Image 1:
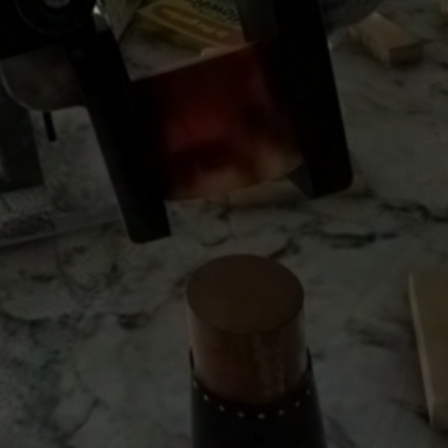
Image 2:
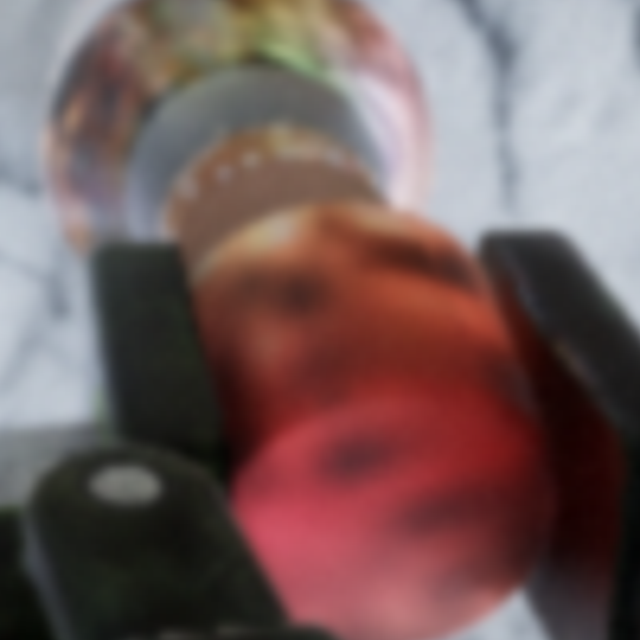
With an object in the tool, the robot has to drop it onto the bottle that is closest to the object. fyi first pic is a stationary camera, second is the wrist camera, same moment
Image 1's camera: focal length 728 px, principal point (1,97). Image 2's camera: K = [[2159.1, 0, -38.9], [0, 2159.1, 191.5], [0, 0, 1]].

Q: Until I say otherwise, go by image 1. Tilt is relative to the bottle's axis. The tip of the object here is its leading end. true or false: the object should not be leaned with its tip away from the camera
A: false

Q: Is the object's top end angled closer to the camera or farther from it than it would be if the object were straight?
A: It's angled farther from the camera.

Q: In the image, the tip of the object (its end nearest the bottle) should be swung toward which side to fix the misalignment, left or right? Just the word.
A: left

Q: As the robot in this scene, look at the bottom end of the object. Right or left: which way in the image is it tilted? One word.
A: right

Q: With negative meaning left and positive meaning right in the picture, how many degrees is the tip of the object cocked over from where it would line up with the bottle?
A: 11°
